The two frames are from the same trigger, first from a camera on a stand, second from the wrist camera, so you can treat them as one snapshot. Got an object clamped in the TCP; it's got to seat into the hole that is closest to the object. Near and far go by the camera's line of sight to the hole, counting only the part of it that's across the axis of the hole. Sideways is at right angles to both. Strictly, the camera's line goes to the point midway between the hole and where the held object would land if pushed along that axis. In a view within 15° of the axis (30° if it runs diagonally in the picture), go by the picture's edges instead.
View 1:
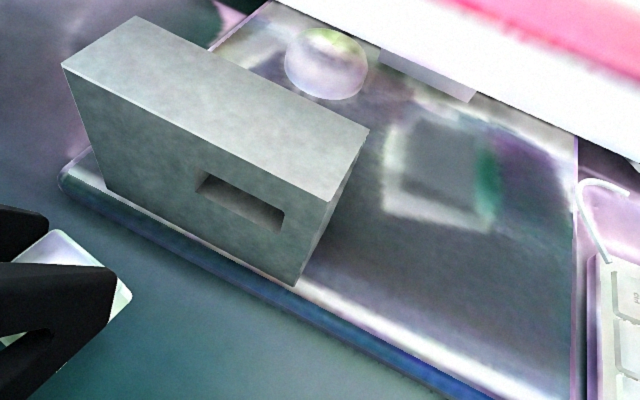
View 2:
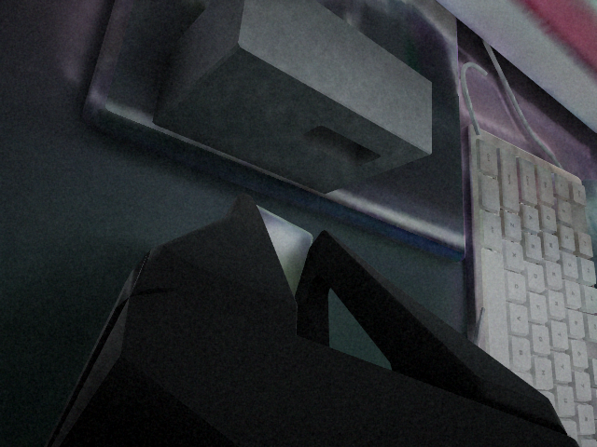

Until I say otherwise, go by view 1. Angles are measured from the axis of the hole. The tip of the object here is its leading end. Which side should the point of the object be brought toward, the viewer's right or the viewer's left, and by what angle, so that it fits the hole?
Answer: The viewer's left, 8°
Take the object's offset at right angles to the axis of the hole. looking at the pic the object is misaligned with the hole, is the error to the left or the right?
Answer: to the left
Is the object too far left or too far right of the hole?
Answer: left
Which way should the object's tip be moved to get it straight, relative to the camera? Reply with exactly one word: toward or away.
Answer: away
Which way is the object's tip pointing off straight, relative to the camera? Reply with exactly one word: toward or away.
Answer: toward
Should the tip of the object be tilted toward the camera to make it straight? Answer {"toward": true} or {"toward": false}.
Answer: {"toward": false}
